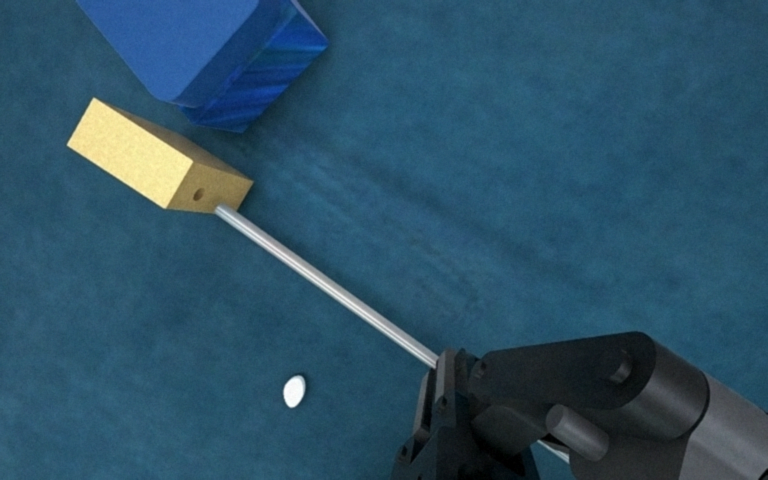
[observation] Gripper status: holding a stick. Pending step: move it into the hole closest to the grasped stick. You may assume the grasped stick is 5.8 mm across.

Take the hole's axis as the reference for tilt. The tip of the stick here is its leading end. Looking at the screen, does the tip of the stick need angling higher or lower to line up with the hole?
Lower
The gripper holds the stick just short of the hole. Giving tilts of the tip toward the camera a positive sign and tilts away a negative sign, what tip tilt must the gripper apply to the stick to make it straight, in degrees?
+3°
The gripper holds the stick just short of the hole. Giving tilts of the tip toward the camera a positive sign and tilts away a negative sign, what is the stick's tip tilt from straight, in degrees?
-3°
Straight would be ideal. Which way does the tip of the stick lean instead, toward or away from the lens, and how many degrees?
Away from the lens, 3°
